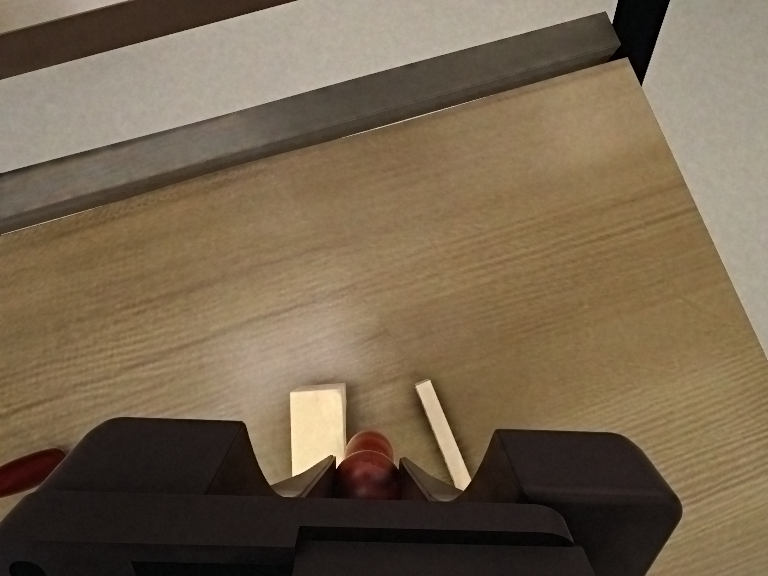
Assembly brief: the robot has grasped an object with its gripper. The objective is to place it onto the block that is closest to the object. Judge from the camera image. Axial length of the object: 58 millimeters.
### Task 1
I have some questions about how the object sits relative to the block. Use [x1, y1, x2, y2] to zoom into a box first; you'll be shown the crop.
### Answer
[260, 316, 520, 576]
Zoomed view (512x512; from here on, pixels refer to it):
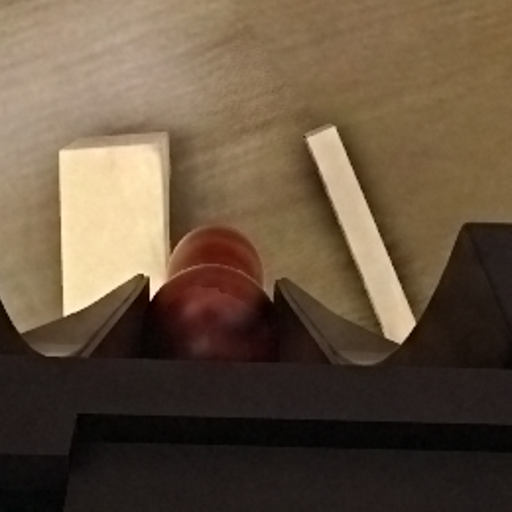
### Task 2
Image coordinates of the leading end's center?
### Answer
(215, 272)
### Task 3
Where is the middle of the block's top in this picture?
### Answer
(113, 261)
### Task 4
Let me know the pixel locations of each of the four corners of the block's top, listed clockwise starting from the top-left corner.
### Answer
(57, 149), (161, 142), (172, 376), (64, 385)
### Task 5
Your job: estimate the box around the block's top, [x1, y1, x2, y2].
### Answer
[57, 142, 172, 385]
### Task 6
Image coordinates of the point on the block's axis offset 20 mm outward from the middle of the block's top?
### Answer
(102, 284)
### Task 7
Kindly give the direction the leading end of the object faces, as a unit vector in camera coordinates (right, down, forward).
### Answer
[-0.02, 0.16, 0.99]
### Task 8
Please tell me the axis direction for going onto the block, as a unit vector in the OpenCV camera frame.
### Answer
[-0.03, 0.14, 0.99]
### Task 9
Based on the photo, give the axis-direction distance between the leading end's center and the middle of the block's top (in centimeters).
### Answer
1.56
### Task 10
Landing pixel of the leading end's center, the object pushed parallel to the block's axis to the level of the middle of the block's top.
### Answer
(216, 255)
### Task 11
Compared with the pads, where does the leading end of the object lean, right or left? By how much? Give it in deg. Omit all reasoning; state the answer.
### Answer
1° right
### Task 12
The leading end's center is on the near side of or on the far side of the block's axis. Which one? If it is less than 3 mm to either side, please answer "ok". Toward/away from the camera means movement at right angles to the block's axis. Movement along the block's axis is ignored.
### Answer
Near side
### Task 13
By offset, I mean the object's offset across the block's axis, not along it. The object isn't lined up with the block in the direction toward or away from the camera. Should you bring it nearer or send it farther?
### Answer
Farther
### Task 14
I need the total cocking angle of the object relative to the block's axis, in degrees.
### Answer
1
